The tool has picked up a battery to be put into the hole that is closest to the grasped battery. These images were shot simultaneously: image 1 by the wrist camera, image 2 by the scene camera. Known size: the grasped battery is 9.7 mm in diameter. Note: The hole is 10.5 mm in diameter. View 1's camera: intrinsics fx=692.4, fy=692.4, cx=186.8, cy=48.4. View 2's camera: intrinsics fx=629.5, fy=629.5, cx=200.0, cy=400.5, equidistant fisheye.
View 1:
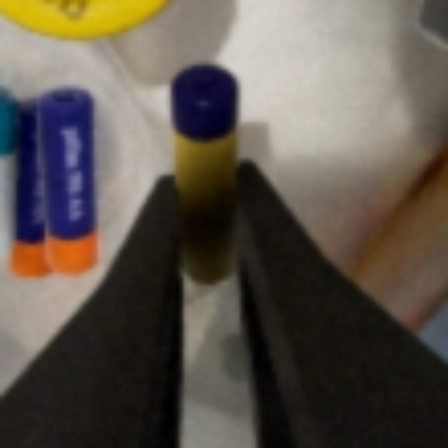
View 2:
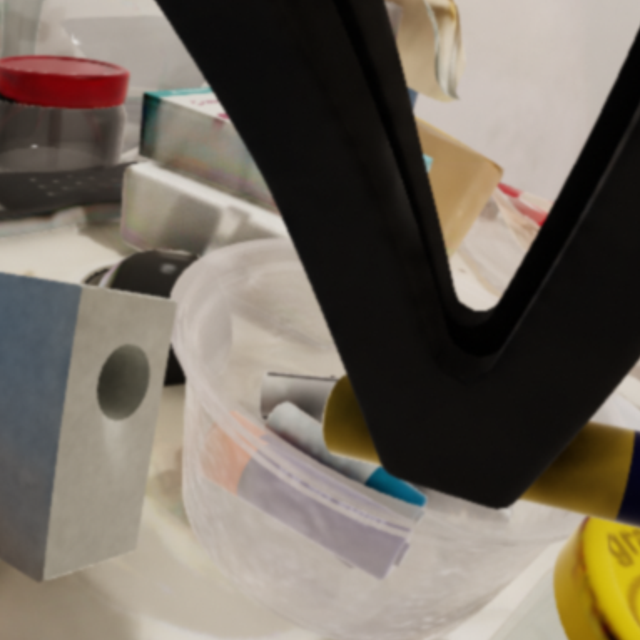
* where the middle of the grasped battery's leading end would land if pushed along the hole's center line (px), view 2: (153, 364)
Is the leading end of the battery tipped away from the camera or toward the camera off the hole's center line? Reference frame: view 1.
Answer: away
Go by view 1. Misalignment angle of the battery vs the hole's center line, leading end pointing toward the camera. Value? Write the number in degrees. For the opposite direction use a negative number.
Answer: -3.0
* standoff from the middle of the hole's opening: 28.1 mm
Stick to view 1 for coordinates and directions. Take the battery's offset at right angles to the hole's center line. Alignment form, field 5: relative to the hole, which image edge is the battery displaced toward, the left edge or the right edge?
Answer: Left edge
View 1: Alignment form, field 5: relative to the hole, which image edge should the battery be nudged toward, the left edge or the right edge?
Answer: Right edge
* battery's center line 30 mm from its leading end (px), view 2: (588, 468)
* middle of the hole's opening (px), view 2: (124, 382)
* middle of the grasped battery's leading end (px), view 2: (336, 413)
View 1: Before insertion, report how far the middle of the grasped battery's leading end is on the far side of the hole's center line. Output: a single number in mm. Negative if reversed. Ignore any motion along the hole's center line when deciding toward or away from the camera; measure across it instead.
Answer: -0.5
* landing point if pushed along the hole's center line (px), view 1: (211, 357)
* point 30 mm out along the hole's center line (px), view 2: (328, 442)
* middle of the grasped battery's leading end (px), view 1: (208, 263)
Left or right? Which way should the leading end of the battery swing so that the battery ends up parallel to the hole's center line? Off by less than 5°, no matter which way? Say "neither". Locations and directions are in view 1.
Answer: neither
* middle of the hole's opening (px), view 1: (242, 356)
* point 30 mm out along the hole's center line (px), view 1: (244, 254)
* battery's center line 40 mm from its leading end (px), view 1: (203, 86)
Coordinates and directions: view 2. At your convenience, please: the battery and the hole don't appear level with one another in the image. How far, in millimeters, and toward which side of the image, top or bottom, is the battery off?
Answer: Toward the top, 3.4 mm
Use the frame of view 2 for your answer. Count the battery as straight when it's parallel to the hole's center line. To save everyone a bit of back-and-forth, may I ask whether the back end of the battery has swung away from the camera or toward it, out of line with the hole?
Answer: Toward
